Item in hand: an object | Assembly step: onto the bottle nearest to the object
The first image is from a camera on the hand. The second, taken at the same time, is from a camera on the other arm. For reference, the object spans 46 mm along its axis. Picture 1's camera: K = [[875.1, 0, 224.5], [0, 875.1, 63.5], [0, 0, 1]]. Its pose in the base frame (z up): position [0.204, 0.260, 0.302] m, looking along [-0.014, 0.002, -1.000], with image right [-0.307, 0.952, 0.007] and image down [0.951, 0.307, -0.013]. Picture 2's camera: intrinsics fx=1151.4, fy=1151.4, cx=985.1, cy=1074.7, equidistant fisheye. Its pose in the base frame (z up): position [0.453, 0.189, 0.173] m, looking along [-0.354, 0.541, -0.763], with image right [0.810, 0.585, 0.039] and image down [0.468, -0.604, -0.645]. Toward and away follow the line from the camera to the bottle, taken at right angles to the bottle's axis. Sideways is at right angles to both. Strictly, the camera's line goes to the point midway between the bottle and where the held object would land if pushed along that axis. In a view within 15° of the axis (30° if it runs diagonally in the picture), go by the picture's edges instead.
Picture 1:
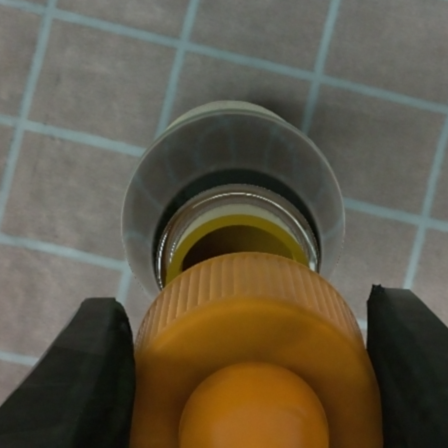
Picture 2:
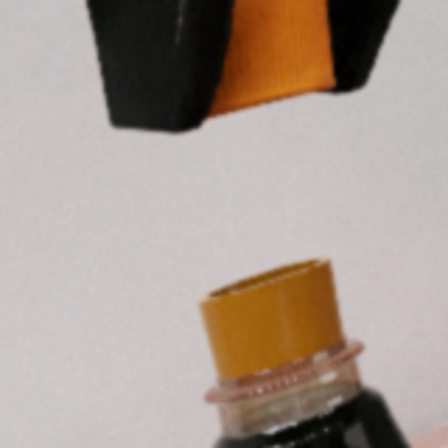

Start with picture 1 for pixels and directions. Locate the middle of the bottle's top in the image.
(239, 288)
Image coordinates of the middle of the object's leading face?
(249, 366)
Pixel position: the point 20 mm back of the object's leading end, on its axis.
(255, 436)
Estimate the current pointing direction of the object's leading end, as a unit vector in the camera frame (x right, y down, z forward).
[-0.01, -0.04, 1.00]
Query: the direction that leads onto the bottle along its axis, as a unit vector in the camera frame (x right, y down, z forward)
[-0.01, 0.01, 1.00]
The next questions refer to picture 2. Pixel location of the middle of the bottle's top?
(263, 277)
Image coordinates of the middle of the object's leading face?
(247, 108)
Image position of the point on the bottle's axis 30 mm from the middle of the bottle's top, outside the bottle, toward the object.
(237, 125)
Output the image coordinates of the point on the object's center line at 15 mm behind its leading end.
(240, 29)
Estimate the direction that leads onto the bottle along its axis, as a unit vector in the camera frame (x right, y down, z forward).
[-0.04, 0.64, 0.76]
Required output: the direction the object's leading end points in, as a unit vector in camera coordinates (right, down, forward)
[-0.09, 0.63, 0.77]
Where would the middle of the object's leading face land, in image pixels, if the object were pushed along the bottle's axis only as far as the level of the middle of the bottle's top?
(274, 275)
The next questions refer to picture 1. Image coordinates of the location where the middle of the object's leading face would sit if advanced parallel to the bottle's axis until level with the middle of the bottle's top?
(242, 302)
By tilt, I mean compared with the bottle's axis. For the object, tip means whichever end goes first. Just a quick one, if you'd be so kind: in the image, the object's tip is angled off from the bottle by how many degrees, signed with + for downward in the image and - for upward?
-3°
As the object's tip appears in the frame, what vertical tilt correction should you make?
Tip tilted down
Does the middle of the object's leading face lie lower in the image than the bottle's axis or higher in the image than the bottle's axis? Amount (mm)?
Lower, 2.5 mm
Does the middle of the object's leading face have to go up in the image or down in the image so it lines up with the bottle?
Up
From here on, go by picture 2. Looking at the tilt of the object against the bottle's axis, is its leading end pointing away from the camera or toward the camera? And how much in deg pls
Away, 2°
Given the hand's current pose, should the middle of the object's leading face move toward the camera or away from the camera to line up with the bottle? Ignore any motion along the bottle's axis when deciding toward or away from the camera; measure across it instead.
Away
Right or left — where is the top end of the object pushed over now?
It is pushed over to the right.
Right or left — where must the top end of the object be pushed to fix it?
It must be pushed to the left.
